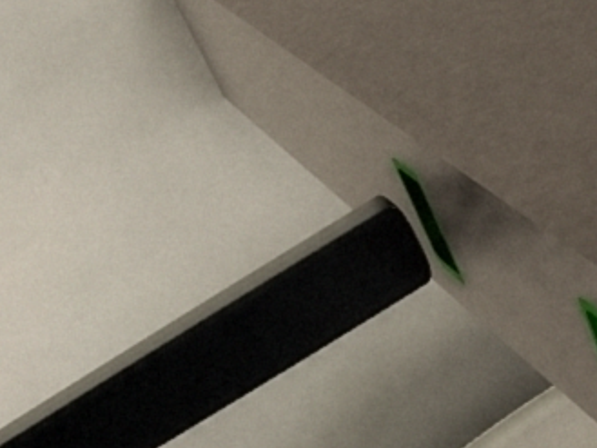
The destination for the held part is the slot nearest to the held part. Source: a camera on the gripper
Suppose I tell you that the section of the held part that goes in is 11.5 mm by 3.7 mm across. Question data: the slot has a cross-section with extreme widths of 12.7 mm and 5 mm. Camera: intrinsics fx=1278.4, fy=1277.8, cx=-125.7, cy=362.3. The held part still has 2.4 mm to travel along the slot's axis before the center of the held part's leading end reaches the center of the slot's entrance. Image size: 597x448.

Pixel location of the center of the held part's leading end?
[411, 234]
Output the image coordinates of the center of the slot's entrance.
[428, 220]
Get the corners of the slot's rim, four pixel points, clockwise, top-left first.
[395, 165], [418, 182], [460, 275], [437, 256]
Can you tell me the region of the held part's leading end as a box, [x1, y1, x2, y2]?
[385, 188, 438, 279]
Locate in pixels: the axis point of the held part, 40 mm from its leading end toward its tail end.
[81, 430]
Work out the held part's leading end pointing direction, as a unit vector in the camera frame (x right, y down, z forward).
[0.83, -0.52, -0.21]
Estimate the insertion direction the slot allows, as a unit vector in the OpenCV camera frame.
[0.84, -0.52, -0.18]
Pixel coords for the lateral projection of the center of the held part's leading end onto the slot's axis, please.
[407, 233]
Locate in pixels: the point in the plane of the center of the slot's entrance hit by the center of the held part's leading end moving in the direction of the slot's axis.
[433, 221]
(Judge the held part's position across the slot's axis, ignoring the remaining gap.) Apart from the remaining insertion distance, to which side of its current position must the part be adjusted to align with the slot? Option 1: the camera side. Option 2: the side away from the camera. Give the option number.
2
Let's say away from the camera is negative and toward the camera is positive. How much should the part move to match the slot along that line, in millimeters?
-1.6 mm
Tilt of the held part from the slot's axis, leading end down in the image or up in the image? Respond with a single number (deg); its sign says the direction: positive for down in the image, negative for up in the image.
0
